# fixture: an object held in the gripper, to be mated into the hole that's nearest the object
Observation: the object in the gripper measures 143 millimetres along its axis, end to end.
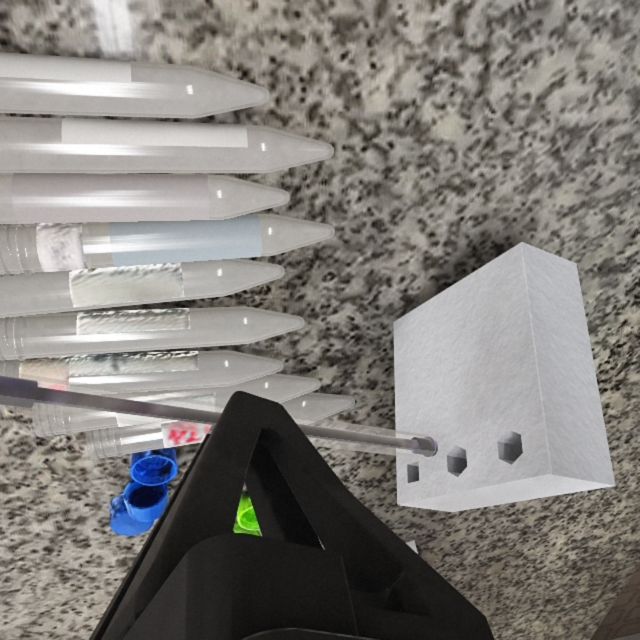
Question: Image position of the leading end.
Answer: (431, 447)

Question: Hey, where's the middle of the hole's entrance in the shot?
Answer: (456, 460)

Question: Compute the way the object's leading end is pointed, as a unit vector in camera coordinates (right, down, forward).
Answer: [0.79, 0.21, 0.57]

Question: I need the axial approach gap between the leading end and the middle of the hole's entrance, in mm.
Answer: 13.8 mm

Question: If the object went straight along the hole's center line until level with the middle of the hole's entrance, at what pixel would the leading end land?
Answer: (463, 453)

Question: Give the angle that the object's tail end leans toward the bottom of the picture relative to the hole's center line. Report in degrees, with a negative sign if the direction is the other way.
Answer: 2

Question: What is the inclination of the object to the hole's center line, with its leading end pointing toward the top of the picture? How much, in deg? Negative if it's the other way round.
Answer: 2

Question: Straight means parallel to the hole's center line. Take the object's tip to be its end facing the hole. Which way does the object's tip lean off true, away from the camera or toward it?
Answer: Away

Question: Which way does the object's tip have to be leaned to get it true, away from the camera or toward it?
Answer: Toward

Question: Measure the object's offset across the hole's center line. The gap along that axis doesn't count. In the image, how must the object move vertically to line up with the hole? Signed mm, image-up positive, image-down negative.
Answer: -2.9 mm

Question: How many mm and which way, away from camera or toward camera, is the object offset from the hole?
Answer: 3.0 mm toward the camera.
